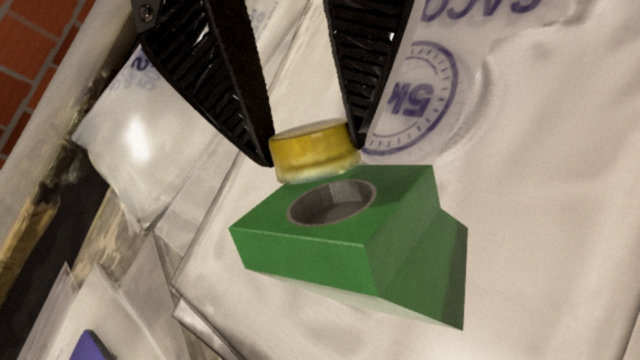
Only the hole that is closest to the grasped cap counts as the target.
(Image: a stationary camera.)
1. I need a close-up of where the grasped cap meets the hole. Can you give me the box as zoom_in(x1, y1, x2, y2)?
zoom_in(250, 110, 410, 270)
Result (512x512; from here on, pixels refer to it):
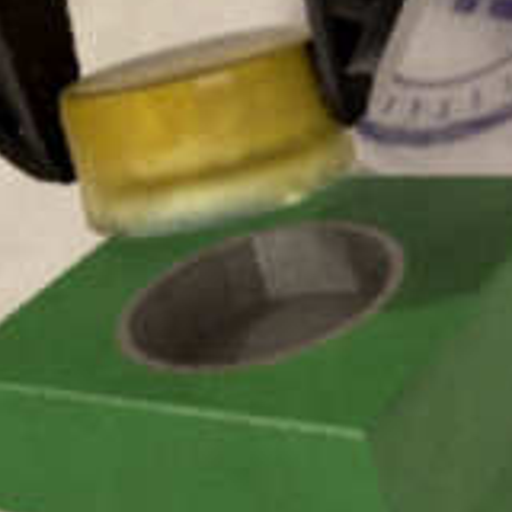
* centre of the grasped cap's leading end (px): (223, 189)
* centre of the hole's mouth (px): (258, 291)
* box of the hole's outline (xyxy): [127, 227, 392, 366]
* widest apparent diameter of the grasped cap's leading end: 281 px
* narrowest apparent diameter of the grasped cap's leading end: 62 px
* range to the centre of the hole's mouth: 14.6 cm
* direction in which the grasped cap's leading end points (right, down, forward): [0.24, 0.94, 0.24]
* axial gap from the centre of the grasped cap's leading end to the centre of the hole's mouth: 12.8 mm
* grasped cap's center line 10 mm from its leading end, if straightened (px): (195, 99)
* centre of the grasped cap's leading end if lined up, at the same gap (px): (225, 182)
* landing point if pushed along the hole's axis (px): (257, 299)
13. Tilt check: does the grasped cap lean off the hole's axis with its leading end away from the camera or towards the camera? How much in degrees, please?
towards, 8°
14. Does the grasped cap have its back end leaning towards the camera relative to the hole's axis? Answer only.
no
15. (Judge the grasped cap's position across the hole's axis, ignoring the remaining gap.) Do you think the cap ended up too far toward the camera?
Yes
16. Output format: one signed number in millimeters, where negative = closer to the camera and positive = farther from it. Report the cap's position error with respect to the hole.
-1.7
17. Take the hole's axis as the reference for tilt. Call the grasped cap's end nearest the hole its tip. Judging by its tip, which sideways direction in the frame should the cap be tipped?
Right
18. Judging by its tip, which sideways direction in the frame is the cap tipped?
Left
